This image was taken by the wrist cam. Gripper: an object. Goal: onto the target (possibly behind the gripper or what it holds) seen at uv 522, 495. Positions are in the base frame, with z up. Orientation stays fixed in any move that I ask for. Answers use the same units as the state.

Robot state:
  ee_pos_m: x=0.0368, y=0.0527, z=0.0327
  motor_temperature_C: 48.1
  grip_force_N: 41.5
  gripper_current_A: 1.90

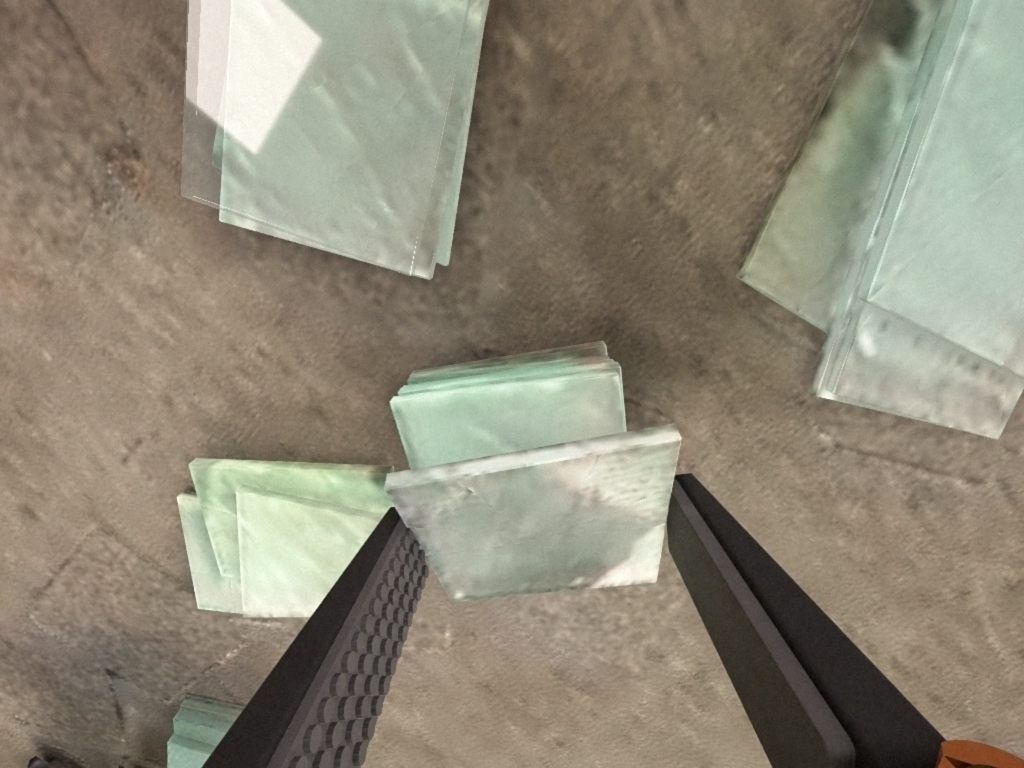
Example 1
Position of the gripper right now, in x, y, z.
x=0.0368, y=0.0527, z=0.0327
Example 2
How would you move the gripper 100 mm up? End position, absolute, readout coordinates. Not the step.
x=0.0368, y=0.0527, z=0.1327
